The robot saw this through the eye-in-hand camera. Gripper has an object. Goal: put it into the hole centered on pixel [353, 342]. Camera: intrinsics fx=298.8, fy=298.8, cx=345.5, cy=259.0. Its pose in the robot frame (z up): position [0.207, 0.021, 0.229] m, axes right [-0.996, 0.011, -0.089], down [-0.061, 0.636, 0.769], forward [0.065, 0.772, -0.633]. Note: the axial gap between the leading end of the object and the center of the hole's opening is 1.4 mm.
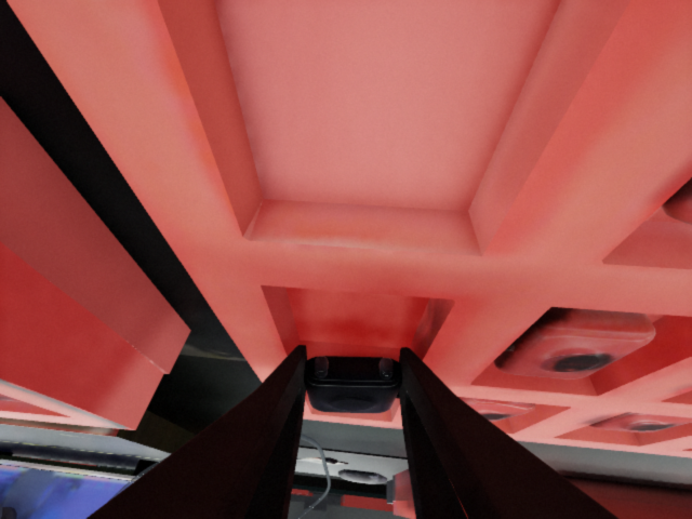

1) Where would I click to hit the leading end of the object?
(352, 376)

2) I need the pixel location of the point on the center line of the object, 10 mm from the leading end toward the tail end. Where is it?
(351, 403)

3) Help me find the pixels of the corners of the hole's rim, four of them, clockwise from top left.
(258, 283), (457, 298), (412, 380), (291, 369)

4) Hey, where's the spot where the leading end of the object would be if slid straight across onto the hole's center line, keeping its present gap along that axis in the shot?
(352, 347)

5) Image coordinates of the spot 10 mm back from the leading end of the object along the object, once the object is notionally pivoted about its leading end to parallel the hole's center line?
(350, 403)

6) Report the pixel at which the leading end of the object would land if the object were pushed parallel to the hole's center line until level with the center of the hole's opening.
(352, 372)

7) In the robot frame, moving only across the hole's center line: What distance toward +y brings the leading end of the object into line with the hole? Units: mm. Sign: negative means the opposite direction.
-28

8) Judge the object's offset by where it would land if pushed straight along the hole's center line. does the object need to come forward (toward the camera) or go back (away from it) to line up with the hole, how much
forward, 28 mm

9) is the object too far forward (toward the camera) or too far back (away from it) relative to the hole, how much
too far back, 28 mm

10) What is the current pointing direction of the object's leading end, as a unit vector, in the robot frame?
[0.07, 0.01, -1.00]

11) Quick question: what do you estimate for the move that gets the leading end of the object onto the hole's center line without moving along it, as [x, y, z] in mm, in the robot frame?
[-0.2, -27.9, 0.0]

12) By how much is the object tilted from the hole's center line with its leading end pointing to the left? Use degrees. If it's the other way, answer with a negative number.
4

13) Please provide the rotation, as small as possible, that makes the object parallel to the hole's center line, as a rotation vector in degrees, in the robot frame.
[-1, 4, 0]
